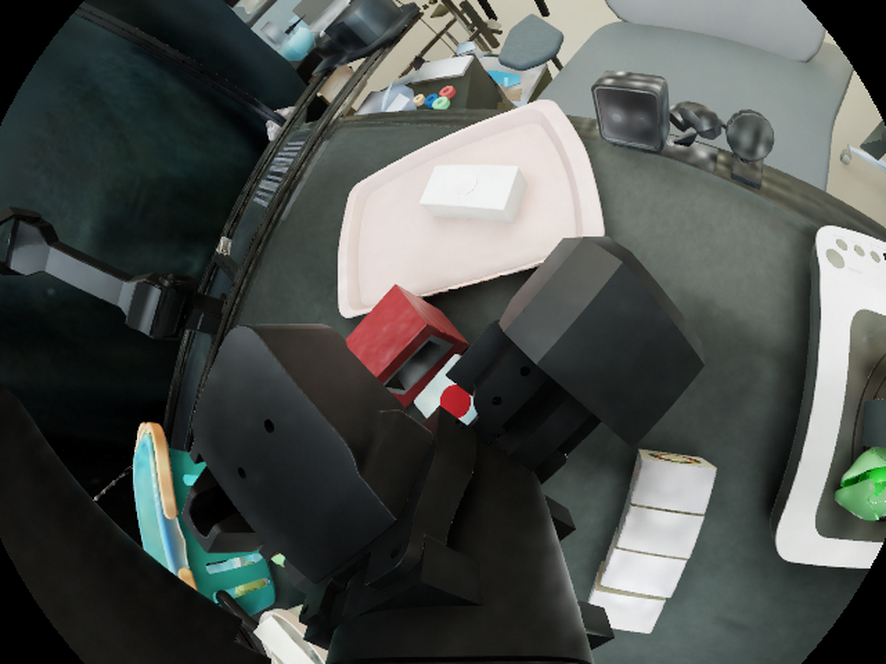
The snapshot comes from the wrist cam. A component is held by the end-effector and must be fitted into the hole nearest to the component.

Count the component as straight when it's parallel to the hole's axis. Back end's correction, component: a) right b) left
b

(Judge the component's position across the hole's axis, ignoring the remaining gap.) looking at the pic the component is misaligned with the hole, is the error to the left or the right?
to the right

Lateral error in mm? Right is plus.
8.4 mm

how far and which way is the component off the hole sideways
8.4 mm right
